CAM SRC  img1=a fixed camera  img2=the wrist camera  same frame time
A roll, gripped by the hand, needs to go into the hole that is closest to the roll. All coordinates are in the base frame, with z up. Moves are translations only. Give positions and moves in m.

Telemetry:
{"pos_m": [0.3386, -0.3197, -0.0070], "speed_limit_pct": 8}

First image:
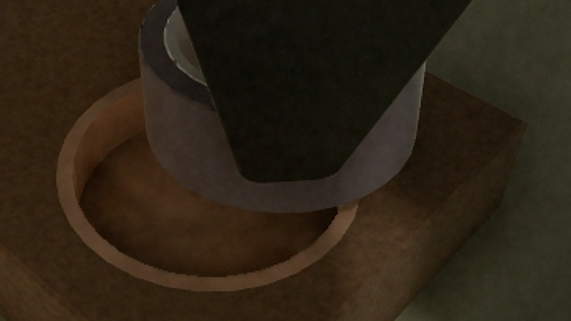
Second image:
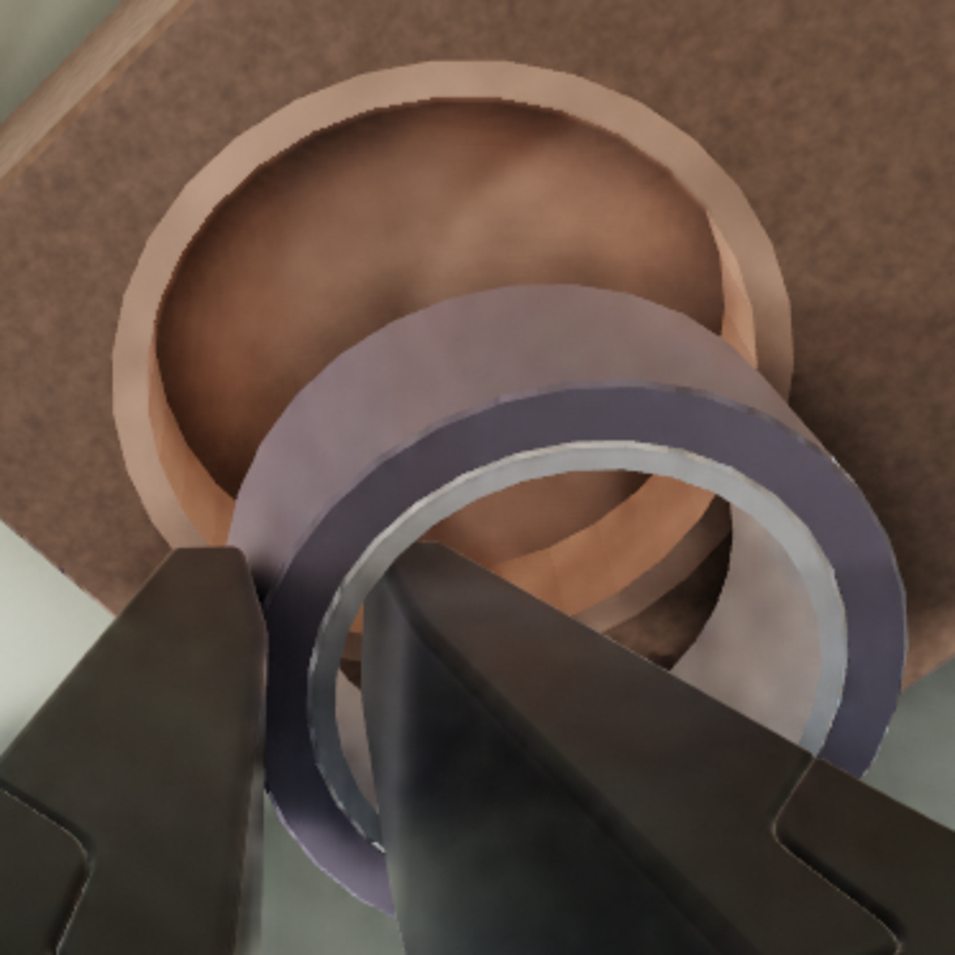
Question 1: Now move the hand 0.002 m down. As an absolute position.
[0.3386, -0.3197, -0.0090]

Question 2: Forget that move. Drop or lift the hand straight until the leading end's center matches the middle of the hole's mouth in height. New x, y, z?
[0.3386, -0.3197, -0.0106]
